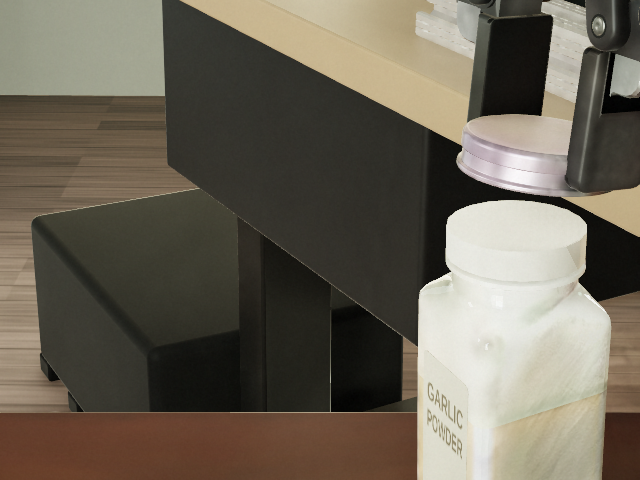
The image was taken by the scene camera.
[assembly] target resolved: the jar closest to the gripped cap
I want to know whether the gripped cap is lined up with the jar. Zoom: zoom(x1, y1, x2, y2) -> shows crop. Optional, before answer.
zoom(300, 20, 640, 360)
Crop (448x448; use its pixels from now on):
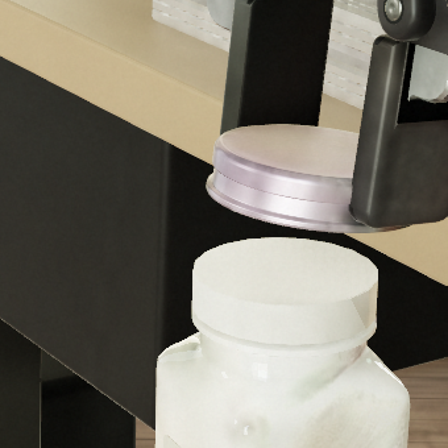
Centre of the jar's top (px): (285, 269)
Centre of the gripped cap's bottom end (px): (313, 201)
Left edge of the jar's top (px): (192, 266)
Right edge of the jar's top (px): (379, 273)
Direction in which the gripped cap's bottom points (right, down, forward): [-0.08, 0.94, 0.32]
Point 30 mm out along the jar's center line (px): (290, 133)
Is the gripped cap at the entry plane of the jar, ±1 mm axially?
No
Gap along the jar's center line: 16.6 mm
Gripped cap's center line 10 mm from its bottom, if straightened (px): (315, 154)
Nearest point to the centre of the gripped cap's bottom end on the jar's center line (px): (288, 195)
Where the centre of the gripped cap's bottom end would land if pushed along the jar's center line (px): (310, 276)
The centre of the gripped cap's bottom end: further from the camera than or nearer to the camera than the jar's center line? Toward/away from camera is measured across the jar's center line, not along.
Nearer
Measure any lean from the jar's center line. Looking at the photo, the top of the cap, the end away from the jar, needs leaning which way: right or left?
left
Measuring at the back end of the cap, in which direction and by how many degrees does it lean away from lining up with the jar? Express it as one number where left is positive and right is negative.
-4°
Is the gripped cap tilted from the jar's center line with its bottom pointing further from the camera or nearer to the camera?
Nearer
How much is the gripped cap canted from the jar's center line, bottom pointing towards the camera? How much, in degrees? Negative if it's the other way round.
4
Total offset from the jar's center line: 6.0 mm
